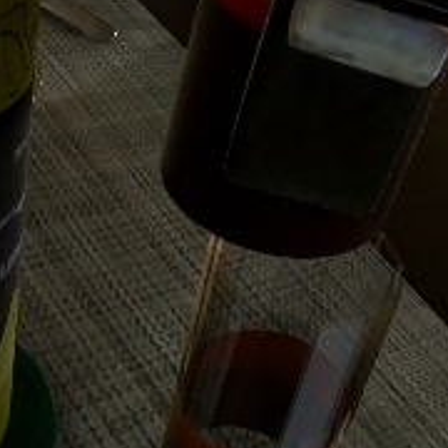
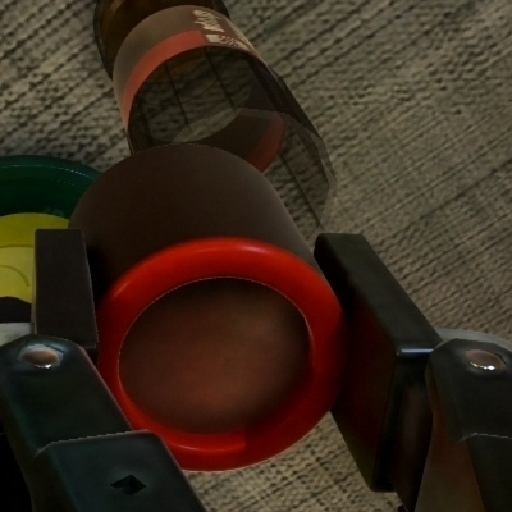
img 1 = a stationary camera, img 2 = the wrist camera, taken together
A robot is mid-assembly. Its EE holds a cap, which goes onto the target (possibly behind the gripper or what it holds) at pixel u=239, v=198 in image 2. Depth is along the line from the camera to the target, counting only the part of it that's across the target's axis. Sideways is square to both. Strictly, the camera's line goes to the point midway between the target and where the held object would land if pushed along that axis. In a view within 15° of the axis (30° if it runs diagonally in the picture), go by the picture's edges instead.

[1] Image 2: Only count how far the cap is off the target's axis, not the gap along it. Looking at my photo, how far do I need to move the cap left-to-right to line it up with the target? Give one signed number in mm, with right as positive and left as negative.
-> +12.9 mm
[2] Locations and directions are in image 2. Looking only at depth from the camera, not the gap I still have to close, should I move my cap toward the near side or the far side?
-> Toward the near side.
